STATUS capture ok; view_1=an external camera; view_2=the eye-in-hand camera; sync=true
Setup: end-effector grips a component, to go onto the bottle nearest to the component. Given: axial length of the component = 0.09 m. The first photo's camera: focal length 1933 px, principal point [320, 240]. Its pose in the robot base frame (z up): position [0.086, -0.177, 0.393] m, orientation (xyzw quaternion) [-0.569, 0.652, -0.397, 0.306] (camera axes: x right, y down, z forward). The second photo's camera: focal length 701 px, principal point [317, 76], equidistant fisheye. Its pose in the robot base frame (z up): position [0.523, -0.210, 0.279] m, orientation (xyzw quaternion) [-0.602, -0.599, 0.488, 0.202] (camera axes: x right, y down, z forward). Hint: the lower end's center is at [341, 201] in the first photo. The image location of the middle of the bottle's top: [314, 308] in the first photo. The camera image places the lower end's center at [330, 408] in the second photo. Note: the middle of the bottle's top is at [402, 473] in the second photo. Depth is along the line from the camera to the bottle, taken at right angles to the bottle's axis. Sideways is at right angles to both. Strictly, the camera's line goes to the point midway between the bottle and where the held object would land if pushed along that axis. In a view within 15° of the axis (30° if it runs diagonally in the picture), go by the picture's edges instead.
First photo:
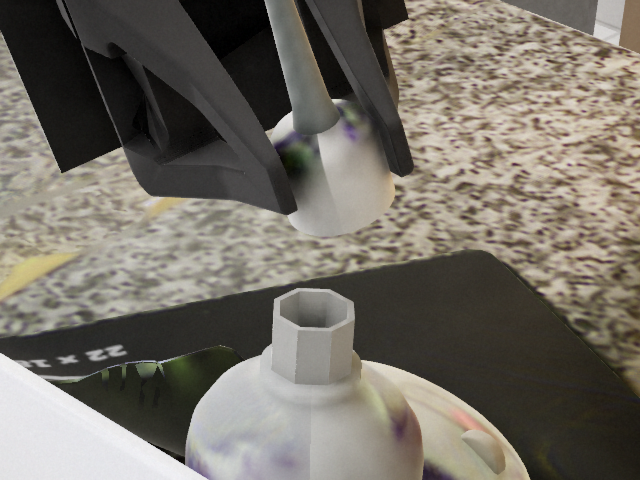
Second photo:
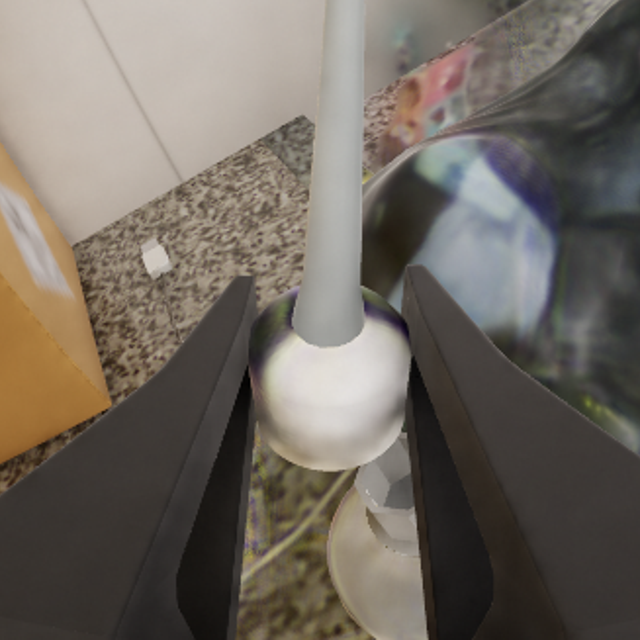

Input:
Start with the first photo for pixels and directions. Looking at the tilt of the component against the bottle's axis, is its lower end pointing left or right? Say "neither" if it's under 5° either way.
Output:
Right
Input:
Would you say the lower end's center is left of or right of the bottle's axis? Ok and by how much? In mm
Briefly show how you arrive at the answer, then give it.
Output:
Lower end at [341, 201], bottle at [314, 308]
Gap along the axis ≈ 27.5 mm
Pushed straight on, it lands at [334, 305]
Its miss has a component of 20.0 px right
Scale that way ≈ 4.3 px/mm
Offset = 20.0 / 4.3 = 4.7 mm
Answer: 4.7 mm right
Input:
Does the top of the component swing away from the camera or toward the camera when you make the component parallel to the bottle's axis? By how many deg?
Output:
8° away
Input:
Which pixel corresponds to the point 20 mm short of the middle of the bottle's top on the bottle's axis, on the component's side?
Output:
[318, 234]
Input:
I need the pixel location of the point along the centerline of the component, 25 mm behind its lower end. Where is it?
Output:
[313, 111]
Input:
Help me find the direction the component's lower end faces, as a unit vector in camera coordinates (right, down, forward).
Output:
[0.25, 0.78, 0.58]
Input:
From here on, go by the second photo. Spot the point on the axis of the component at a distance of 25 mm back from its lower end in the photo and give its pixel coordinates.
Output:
[328, 311]
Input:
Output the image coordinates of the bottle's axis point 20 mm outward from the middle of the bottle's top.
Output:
[372, 423]
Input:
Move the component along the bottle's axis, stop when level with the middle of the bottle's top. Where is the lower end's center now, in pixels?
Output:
[377, 479]
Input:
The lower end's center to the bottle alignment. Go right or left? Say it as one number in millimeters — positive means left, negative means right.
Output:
-4.9
